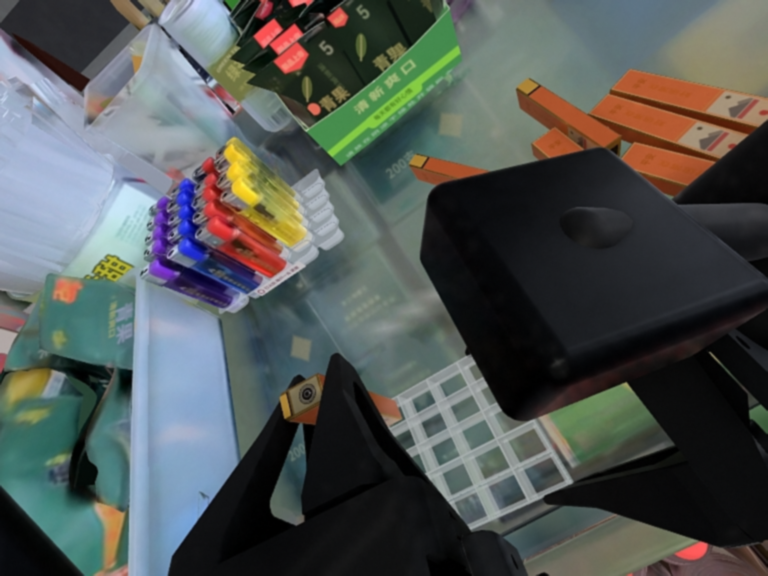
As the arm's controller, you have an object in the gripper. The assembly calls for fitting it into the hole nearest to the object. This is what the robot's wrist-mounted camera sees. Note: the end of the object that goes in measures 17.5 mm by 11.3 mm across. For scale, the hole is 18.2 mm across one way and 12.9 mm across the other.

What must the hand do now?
Tilt the object's tail end 5.3° to the far side, pivoting on its leading end. Then push it straight in.

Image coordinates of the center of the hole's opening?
x=387, y=415

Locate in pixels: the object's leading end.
x=385, y=416

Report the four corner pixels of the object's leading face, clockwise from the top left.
x=368, y=413, x=395, y=399, x=402, y=419, x=375, y=433

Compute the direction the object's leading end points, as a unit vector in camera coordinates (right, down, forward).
[0.38, 0.39, 0.84]

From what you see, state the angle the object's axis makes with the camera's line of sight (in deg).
22.8

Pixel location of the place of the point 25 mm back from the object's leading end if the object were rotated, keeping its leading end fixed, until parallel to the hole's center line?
x=362, y=411

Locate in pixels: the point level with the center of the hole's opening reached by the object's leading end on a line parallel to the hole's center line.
x=386, y=416
